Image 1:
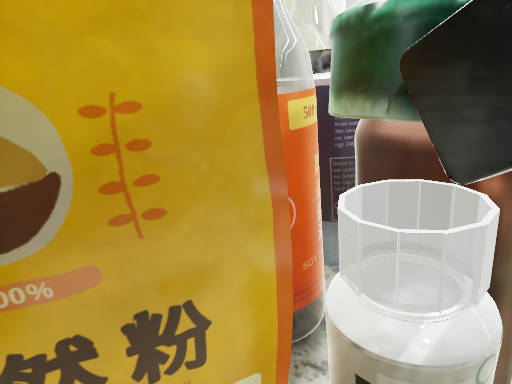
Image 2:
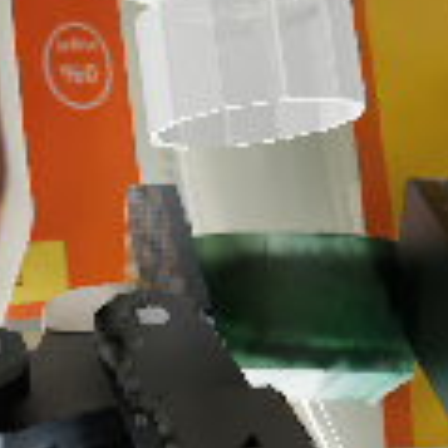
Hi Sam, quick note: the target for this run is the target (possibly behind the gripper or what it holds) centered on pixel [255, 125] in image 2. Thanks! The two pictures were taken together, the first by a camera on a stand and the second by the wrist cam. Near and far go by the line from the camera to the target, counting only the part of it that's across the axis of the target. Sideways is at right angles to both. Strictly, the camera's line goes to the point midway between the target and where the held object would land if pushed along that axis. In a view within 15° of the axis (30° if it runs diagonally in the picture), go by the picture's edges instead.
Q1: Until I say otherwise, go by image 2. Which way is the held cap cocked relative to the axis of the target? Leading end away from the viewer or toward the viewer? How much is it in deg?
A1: Away, 1 degree
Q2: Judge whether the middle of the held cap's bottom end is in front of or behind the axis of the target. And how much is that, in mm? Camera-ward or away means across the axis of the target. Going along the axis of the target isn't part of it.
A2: In front, 2 mm
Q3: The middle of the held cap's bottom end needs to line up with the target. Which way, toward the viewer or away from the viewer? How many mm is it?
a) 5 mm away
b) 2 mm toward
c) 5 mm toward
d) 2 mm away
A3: d
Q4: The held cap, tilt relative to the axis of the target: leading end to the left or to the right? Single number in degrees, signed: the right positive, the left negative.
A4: 7
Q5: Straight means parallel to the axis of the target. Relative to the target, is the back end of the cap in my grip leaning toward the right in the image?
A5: No
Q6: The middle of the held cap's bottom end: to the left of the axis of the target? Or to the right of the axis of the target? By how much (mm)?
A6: 0 mm
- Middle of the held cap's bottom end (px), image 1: [423, 117]
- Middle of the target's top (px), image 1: [411, 201]
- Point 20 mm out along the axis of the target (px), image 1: [415, 113]
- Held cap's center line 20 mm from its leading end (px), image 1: [435, 13]
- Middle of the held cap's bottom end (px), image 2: [273, 246]
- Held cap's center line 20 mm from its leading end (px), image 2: [275, 379]
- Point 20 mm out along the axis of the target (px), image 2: [272, 252]
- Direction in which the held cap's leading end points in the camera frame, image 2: [0.01, -0.99, 0.15]
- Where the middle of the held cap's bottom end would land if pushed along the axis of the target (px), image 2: [256, 122]
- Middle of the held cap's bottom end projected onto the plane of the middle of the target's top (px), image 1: [418, 203]
